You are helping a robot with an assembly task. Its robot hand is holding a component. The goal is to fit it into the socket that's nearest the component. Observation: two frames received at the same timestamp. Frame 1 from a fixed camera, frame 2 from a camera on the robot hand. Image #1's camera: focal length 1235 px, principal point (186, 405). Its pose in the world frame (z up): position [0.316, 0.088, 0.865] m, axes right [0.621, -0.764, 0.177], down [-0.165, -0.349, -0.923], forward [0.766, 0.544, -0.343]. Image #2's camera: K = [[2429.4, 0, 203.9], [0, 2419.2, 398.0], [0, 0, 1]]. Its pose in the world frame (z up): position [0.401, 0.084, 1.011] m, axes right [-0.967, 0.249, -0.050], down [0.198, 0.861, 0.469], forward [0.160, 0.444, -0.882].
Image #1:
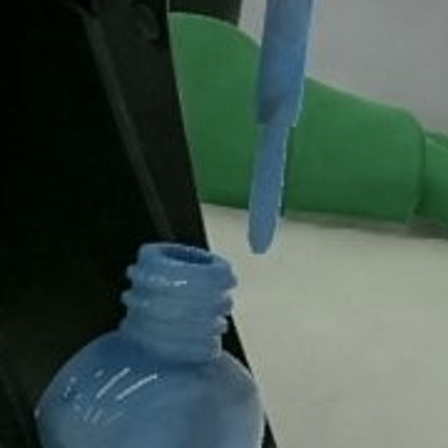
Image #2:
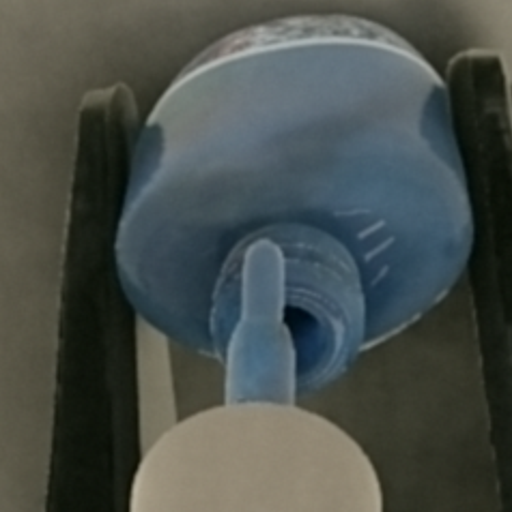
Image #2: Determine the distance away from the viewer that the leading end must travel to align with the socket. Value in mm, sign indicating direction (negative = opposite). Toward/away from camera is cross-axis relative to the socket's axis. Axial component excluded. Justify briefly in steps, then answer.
Image #2: leading end at (264, 247), socket at (286, 340)
Image #1: leading end at (258, 253), socket at (186, 256)
Let g be the gap along the axis, d the offset away from image #2's camera, and s the offset to the right in image #2
s ≈ -2.2 mm
In image #2 it looks -7.3 mm out along the axis: 0.45 g + 0.89 d + 0.01 s = -7.3
In image #1 it looks 1.7 mm out along the axis: 0.97 g + 0.18 d - 0.14 s = 1.7
Solving: g = 3.3 mm, d = -9.8 mm
=> 9.8

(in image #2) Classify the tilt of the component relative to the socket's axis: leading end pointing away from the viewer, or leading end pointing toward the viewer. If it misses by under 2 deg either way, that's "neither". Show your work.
If it were straight, the component would be seen about 24° from end-on
It's seen about 30° from end-on
Its tail end leans 30 - 24 = 6° away from the viewer, so its leading end points toward the viewer
=> Toward

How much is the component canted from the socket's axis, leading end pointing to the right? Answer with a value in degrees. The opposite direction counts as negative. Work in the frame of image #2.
-1

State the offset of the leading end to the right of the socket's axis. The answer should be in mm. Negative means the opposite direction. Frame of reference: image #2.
-2.2
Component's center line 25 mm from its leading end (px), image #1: (289, 10)
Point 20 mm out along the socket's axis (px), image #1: (219, 76)
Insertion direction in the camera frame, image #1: [-0.18, 0.92, 0.34]
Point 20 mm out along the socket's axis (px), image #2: (280, 460)
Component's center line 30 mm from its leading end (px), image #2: (257, 466)
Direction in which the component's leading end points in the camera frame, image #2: [0.04, -0.56, 0.83]
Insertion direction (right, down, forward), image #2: [0.05, -0.47, 0.88]
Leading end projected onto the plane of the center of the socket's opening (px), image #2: (265, 230)
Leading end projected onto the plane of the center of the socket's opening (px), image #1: (252, 282)
